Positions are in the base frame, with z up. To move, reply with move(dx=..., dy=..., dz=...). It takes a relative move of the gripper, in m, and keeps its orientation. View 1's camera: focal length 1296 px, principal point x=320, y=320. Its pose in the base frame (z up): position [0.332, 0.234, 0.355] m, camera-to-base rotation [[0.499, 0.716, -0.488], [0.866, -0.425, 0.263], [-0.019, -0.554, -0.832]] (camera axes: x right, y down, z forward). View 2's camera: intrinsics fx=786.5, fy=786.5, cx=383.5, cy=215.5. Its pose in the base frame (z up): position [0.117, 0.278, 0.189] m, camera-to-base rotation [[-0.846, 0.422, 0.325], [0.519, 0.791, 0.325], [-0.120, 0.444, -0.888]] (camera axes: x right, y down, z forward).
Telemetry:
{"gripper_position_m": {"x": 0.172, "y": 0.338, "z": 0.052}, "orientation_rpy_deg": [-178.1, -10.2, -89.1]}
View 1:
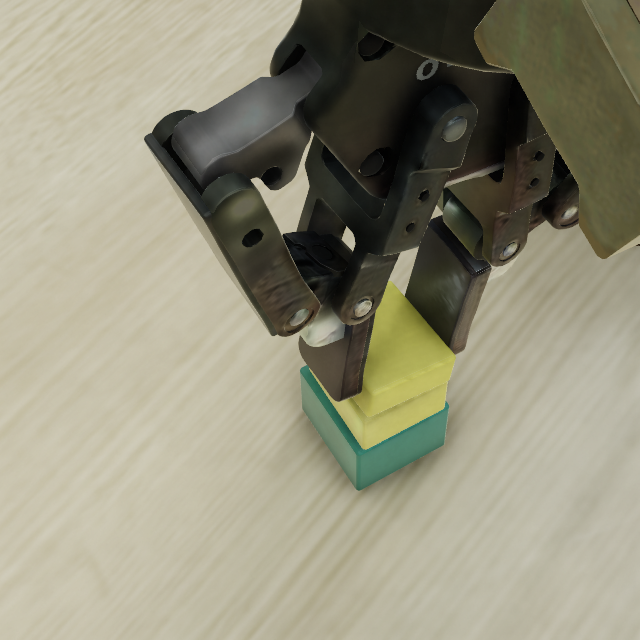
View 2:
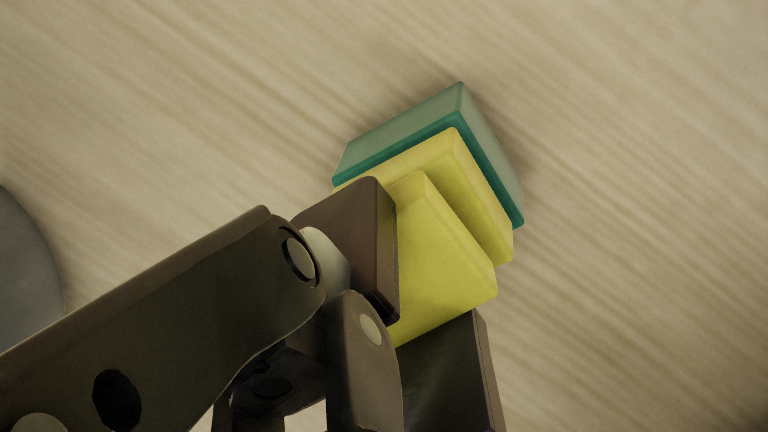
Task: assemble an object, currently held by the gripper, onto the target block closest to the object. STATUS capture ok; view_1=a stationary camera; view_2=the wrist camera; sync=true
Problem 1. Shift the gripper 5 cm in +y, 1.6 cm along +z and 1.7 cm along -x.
move(dx=-0.017, dy=0.050, dz=0.016)
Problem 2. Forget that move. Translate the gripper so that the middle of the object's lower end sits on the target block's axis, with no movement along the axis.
move(dx=-0.004, dy=0.003, dz=0.000)
